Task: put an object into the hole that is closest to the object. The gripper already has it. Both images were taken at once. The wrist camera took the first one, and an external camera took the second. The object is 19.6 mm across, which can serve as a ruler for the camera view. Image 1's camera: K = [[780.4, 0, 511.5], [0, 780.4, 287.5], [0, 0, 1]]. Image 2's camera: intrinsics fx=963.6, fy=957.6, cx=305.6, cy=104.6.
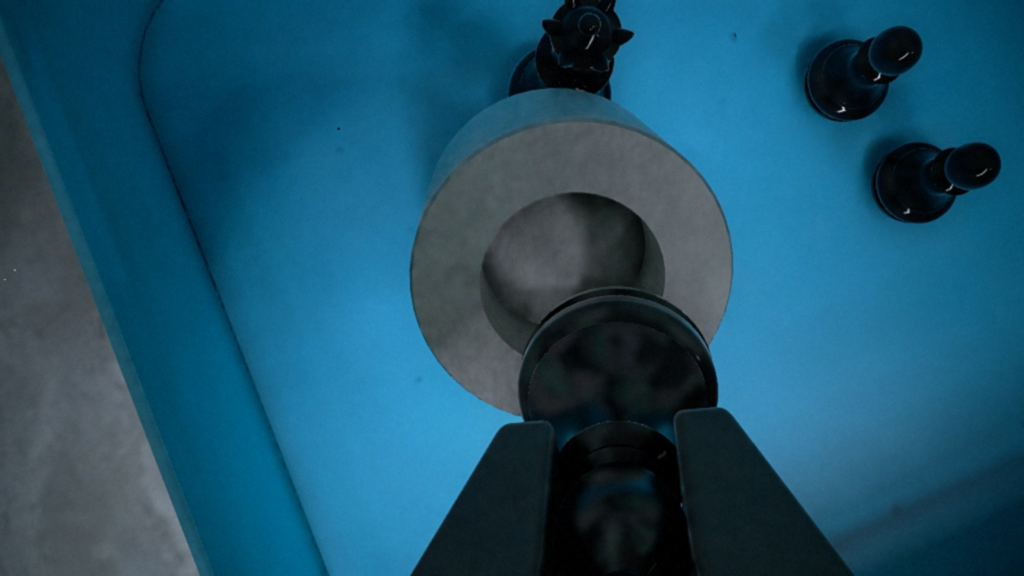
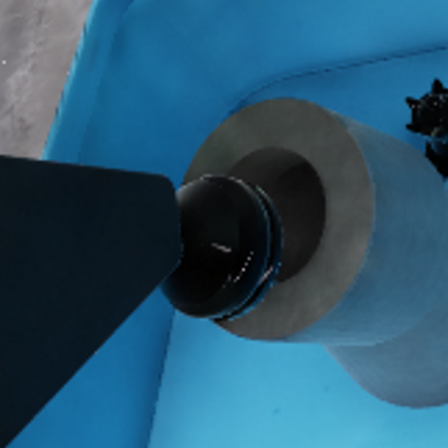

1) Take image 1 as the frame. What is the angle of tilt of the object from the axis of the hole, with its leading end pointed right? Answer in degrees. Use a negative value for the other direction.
7
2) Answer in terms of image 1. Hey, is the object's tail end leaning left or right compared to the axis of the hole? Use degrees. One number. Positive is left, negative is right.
7
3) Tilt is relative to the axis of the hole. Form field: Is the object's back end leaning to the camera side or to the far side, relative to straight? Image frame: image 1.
The back end leans 3° to the camera side.
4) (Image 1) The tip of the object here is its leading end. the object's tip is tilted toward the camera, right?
no
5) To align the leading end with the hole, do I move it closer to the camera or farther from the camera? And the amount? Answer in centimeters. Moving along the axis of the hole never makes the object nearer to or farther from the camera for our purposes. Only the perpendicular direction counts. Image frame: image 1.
0.67 cm closer
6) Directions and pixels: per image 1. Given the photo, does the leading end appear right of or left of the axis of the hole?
Right
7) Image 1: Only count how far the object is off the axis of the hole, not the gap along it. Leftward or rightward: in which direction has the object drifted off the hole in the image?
Rightward
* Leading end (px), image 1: (615, 370)
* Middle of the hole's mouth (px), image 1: (572, 283)
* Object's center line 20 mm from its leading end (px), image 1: (619, 480)
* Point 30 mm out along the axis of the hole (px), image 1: (612, 417)
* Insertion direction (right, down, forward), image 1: [-0.03, -0.36, 0.93]
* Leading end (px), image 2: (232, 250)
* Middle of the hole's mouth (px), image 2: (266, 215)
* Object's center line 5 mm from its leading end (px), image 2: (206, 245)
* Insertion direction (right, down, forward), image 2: [0.54, 0.23, 0.81]
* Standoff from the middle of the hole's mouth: 1.06 cm
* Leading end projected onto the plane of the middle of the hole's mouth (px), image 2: (276, 258)
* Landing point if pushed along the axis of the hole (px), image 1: (601, 329)
